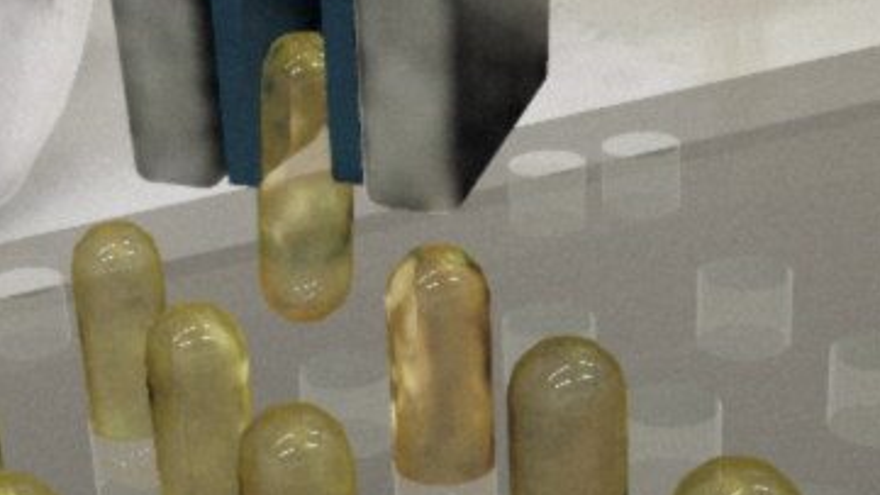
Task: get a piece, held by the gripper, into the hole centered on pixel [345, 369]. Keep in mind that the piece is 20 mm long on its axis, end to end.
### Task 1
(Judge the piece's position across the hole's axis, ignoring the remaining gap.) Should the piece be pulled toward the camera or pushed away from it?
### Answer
pushed
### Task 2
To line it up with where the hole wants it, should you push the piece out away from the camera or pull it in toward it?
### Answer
Push out
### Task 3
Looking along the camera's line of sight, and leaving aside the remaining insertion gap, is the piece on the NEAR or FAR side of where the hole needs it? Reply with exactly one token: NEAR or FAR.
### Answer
NEAR
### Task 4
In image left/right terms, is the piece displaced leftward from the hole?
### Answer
Yes
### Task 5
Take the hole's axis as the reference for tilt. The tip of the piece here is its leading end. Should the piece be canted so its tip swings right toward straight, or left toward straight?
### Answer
Right
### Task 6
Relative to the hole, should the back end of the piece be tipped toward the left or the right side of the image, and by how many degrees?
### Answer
Toward the left side, 4 degrees
